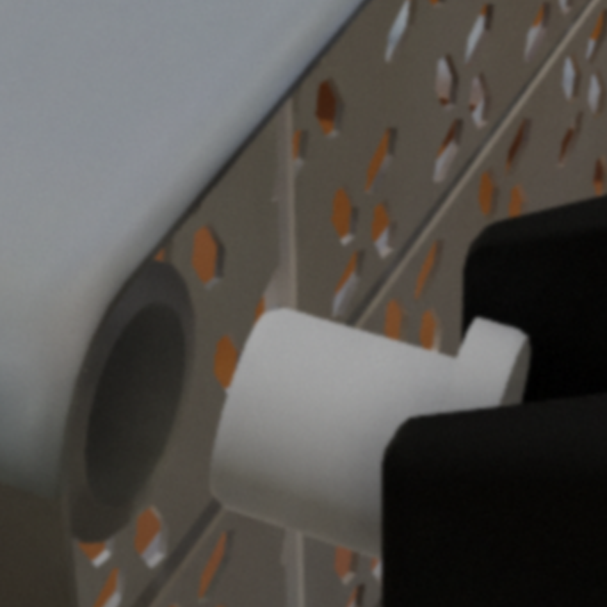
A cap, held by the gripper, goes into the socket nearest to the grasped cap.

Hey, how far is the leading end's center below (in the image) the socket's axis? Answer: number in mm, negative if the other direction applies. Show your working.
Leading end at [240, 402], socket at [134, 404]
Gap along the axis ≈ 7.6 mm
Pushed straight in, it lands at [131, 370]
Its miss has a component of 32.2 px up in the image
Scale that way ≈ 15.69 px/mm
Offset = 32.2 / 15.69 = 2.1 mm
Answer: -2.1
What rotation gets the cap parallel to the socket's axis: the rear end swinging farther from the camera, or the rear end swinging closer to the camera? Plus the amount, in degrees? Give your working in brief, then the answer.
If it were straight, the cap would be seen about 70° from end-on
It's seen about 82° from end-on
Its rear end leans 82 - 70 = 12° farther from the camera, so its leading end points closer to the camera
Answer: Closer, 12°
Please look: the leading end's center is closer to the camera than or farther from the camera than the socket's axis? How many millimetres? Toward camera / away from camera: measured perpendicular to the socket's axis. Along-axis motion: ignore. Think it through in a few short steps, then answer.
Leading end at [240, 402], socket at [134, 404]
Gap along the axis ≈ 7.6 mm
Pushed straight in, it lands at [131, 370]
Its miss has a component of 12.9 px closer to the camera
Scale that way ≈ 6.02 px/mm
Offset = 12.9 / 6.02 = 2.1 mm
Answer: Closer, 2.1 mm
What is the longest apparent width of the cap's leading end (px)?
209 px
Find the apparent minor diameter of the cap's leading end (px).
31 px
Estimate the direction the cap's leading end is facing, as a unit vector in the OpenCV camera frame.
[-0.92, -0.27, 0.29]
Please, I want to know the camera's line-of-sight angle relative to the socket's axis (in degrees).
68°
